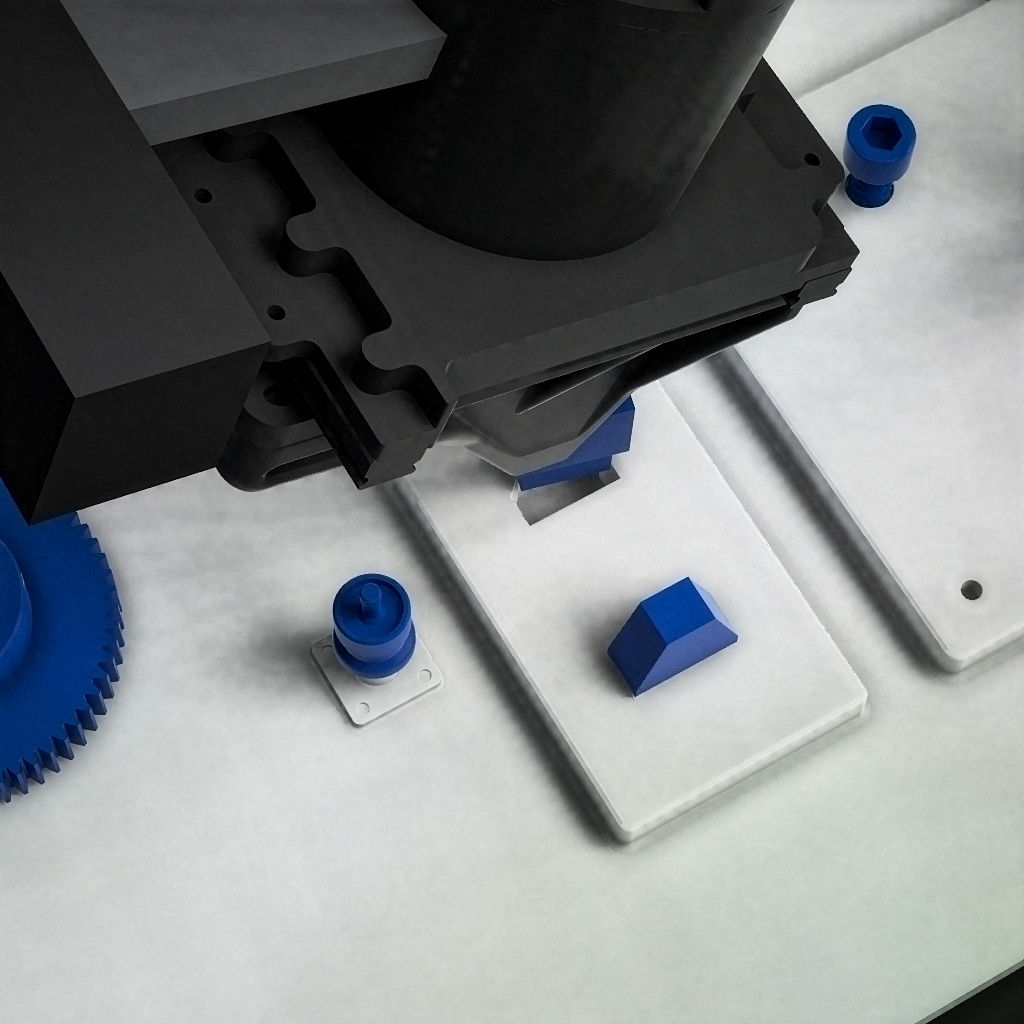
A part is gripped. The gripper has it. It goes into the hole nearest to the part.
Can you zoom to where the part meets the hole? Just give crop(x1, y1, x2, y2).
crop(480, 360, 690, 570)
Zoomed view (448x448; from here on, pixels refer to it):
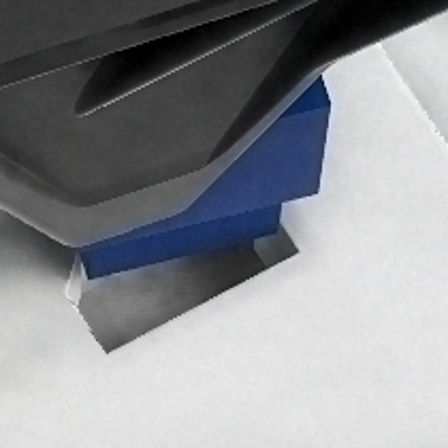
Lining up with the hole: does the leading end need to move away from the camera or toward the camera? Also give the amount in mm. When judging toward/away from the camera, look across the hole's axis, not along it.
Toward, 3 mm
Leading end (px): (170, 215)
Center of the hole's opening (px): (171, 254)
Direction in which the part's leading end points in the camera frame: [-0.03, 0.42, 0.91]
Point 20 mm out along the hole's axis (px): (177, 148)
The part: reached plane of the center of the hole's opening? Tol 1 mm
Yes
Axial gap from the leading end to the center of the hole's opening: 1 mm
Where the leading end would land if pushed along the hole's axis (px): (170, 218)
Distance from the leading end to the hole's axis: 3 mm
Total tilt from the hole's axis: 1 degree
